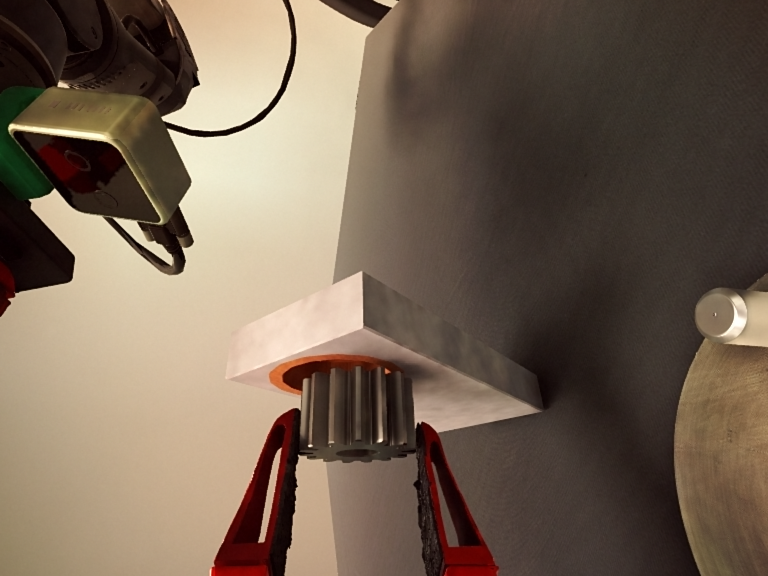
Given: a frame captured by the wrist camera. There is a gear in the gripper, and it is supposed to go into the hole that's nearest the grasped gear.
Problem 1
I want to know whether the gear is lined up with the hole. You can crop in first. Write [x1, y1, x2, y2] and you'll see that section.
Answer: [210, 240, 500, 530]
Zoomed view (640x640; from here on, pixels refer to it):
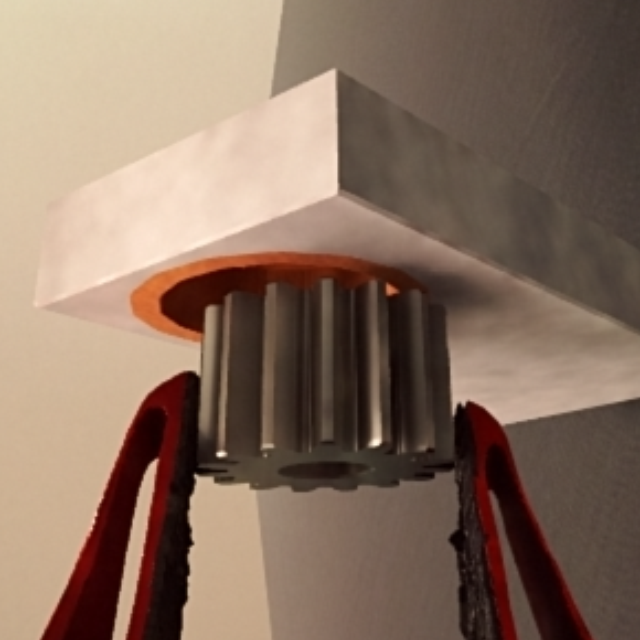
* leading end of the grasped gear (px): (325,318)
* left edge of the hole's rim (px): (158,309)
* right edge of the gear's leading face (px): (446,317)
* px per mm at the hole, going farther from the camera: 1.8
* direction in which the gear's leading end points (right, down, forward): [-0.03, -0.87, 0.50]
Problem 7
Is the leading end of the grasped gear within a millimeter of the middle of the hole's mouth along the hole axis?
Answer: no
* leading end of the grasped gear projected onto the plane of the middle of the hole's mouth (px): (325,295)
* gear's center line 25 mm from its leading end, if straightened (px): (327,468)
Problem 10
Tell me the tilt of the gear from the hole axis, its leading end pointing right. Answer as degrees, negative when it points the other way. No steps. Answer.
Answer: +1
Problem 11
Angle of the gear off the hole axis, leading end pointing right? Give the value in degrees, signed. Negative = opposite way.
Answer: +1
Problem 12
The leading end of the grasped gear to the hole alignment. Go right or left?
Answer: left
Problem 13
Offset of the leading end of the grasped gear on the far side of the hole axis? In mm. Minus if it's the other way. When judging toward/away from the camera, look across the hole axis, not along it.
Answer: -6.1
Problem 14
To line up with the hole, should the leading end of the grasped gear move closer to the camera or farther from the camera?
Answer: farther
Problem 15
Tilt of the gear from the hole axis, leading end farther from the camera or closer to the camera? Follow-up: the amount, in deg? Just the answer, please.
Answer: 0°
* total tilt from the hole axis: 1°
